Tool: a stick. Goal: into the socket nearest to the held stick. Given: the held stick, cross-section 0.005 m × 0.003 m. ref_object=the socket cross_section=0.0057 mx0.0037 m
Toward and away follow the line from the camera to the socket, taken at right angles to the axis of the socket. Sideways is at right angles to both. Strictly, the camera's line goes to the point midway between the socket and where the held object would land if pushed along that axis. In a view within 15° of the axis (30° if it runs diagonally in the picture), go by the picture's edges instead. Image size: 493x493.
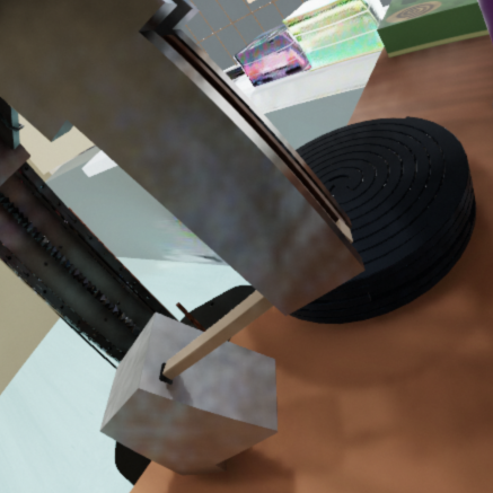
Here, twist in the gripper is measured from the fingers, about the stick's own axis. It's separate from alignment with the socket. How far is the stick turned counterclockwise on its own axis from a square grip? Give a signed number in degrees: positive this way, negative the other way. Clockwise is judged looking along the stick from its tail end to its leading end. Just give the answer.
-1

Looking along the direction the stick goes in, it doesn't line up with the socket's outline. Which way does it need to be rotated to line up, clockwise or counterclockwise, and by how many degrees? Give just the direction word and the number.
counterclockwise 8

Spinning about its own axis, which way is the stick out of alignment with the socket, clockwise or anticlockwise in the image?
It's out clockwise.

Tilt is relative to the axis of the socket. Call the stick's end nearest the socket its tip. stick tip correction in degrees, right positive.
7

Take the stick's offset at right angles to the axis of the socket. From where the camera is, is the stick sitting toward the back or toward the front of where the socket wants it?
back

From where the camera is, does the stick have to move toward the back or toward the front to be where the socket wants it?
front

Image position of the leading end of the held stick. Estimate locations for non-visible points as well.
[169, 369]

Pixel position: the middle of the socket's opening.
[167, 373]

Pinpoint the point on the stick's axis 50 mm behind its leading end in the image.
[319, 252]

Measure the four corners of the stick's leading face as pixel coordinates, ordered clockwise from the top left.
[167, 359], [176, 365], [171, 380], [162, 374]

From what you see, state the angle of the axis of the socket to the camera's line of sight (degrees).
36°

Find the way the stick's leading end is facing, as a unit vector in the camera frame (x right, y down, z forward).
[-0.58, 0.61, 0.54]

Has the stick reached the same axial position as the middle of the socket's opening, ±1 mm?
Yes

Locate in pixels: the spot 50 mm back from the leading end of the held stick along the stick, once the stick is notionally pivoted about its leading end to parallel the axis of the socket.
[290, 233]

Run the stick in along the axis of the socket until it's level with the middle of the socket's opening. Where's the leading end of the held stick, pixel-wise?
[168, 370]

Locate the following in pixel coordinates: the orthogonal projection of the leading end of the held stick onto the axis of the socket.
[168, 372]
